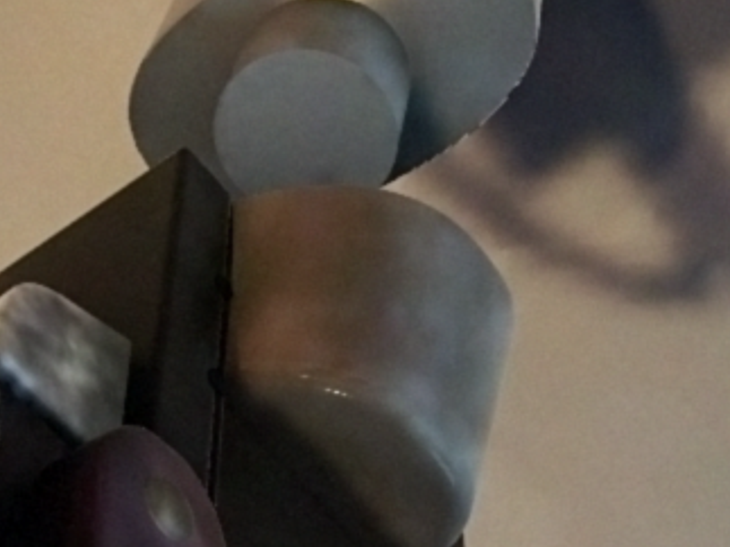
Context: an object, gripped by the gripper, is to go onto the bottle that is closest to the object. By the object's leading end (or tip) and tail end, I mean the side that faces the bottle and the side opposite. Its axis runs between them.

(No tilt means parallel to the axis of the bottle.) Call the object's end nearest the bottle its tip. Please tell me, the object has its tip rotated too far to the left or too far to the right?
Too far to the right.
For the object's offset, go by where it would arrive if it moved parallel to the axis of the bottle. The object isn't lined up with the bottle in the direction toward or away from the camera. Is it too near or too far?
Too far
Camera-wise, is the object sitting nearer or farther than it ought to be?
farther
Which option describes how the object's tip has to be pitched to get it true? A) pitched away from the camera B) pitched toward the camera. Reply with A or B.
A
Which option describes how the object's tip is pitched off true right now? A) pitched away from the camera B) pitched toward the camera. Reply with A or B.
B
